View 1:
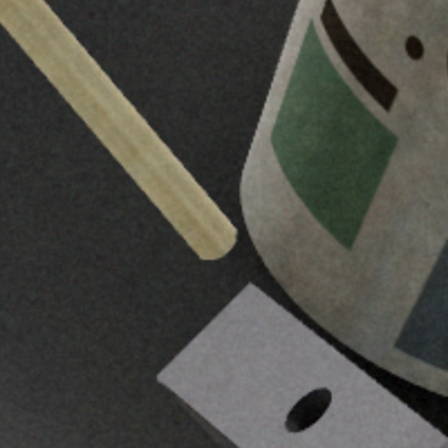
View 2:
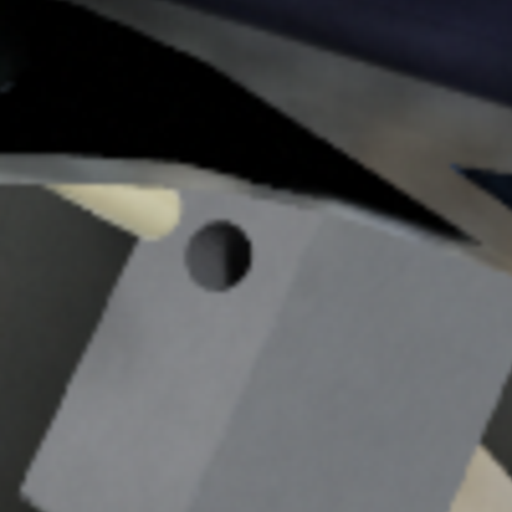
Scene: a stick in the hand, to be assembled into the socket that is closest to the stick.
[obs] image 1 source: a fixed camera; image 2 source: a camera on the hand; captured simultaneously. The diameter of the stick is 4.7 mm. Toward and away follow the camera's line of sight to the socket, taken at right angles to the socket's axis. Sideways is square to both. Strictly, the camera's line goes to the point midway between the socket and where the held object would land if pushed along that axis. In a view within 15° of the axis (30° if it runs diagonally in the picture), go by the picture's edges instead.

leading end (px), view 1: (220, 246)
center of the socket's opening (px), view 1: (308, 410)
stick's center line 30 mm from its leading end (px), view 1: (53, 48)
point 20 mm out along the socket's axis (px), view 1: (190, 286)
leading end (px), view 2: (156, 211)
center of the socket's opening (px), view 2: (218, 256)
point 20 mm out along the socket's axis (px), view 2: (113, 186)
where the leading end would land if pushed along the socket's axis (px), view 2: (266, 284)
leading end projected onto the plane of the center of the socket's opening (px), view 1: (344, 377)
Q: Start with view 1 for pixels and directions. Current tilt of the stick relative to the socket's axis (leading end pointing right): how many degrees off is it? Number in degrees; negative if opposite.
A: -2.6
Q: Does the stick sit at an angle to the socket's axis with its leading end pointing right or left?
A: left
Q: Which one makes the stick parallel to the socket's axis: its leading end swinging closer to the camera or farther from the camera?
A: closer
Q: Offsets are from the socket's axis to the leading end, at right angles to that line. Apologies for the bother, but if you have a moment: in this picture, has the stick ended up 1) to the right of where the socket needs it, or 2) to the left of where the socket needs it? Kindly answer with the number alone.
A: 1
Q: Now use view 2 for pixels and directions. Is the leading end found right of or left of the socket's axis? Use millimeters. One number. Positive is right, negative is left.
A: 3.9
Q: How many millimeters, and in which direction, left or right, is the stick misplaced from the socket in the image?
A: 3.9 mm, right
